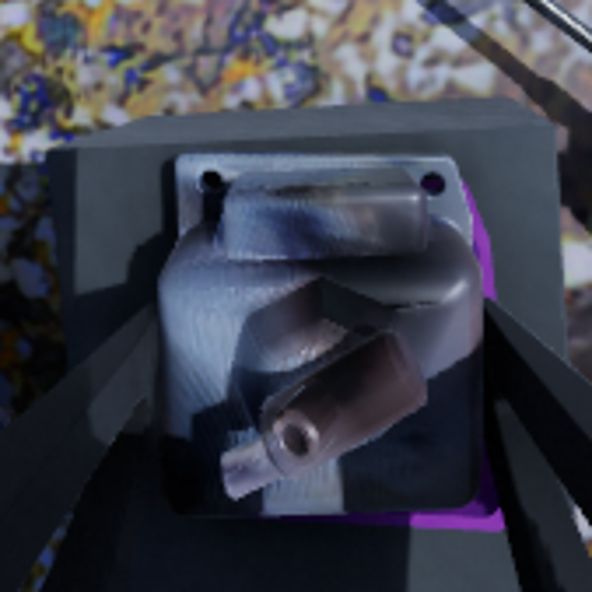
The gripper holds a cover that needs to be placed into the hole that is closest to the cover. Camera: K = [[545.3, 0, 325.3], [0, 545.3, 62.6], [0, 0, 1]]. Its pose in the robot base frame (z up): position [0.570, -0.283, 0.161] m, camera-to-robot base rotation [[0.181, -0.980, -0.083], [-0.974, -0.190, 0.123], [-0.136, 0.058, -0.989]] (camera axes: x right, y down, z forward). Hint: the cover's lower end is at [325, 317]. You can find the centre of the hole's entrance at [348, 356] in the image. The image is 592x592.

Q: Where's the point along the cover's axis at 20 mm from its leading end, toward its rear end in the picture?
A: [326, 379]
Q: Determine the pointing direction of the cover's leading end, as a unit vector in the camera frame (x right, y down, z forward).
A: [-0.01, -0.05, 1.00]
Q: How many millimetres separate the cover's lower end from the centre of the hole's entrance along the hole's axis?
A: 5.8 mm
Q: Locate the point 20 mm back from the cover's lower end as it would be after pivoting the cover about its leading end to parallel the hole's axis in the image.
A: [308, 379]
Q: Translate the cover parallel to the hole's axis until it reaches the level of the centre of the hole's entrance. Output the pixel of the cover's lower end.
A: [329, 302]
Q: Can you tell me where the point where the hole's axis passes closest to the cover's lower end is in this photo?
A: [345, 373]
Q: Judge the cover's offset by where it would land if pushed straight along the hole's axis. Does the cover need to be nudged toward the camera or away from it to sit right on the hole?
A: Away from it
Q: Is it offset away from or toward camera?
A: Toward
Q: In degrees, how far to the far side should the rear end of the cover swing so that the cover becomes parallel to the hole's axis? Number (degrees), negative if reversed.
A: 2
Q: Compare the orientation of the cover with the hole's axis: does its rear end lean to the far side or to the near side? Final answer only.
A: Near side
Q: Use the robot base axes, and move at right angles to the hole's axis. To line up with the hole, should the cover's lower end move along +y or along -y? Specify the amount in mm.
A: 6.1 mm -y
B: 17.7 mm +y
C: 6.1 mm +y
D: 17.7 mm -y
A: A
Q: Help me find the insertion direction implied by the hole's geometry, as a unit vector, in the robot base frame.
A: [0.00, 0.00, -1.00]
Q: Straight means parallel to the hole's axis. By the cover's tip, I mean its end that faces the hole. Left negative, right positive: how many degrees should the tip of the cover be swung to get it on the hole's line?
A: 8°
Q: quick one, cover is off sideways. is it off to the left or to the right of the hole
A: to the left
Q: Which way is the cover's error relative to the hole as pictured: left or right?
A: Left
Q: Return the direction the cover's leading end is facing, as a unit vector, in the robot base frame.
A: [-0.03, 0.14, -0.99]
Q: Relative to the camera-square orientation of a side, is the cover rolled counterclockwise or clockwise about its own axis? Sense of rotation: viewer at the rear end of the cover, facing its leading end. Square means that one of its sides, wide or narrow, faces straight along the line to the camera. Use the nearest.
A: Clockwise
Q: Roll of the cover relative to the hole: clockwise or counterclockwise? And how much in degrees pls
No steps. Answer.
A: Clockwise, 5 degrees
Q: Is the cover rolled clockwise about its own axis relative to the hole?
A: Yes
